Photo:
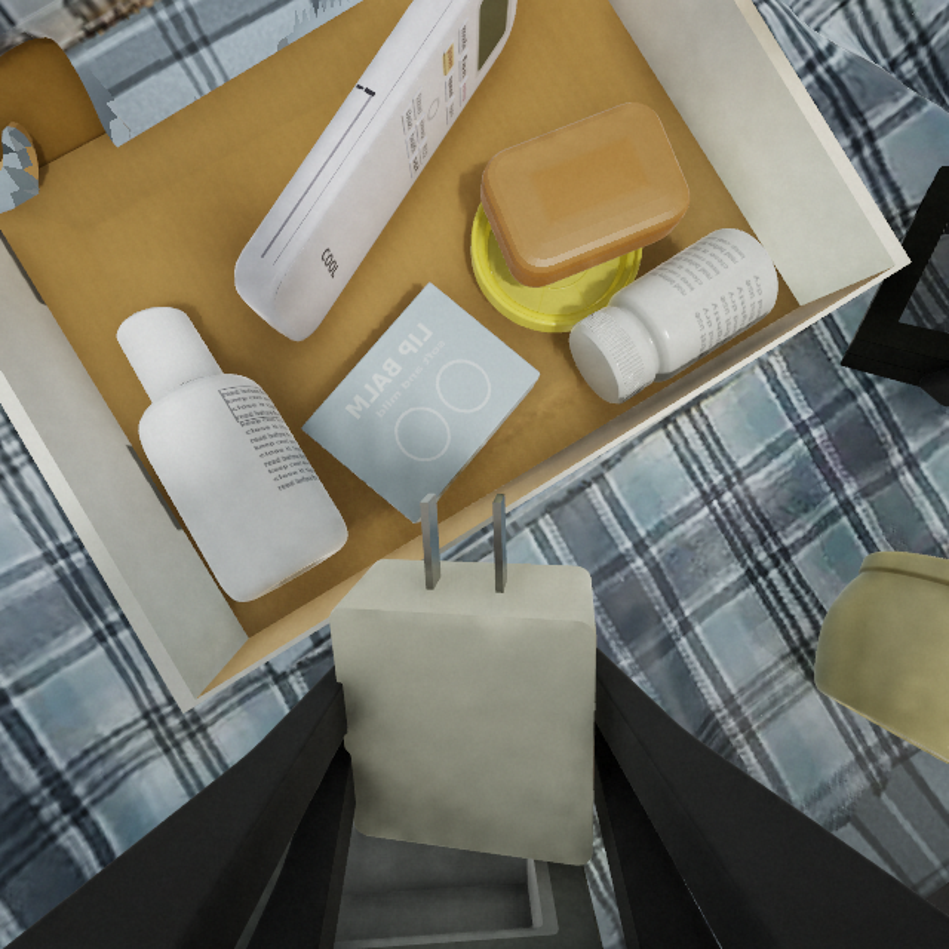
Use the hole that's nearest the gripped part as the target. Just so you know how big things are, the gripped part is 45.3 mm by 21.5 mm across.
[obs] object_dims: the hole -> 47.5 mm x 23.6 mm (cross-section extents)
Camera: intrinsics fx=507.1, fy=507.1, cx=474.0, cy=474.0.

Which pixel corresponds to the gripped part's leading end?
(477, 803)
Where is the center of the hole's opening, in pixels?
(419, 870)
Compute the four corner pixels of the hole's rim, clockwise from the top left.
(319, 824), (526, 810), (543, 927), (286, 945)
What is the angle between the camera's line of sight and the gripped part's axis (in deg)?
43.5 degrees
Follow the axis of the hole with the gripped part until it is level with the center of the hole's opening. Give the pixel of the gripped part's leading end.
(480, 850)
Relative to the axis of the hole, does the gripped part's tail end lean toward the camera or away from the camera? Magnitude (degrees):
Away, 2.8 degrees
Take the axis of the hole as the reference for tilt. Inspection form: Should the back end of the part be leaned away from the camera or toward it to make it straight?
The back end should be leaned 2.8° toward the camera.
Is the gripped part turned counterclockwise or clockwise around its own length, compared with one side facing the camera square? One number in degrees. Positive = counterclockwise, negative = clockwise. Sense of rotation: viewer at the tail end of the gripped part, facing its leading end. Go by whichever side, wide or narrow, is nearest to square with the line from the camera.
-12.4
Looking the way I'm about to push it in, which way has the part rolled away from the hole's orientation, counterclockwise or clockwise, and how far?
Clockwise, 12.4°.
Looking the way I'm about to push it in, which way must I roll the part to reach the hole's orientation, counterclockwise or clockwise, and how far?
Counterclockwise, 12.4°.
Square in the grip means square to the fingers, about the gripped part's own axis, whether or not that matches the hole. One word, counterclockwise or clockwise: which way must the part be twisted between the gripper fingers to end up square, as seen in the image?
counterclockwise
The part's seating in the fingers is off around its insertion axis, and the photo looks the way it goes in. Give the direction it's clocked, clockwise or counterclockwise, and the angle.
clockwise, 11.4°
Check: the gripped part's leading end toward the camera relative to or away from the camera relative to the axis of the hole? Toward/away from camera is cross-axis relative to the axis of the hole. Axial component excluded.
Away
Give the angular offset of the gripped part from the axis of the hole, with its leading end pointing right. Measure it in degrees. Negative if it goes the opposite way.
-0.2
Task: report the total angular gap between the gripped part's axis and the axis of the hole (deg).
2.8 degrees
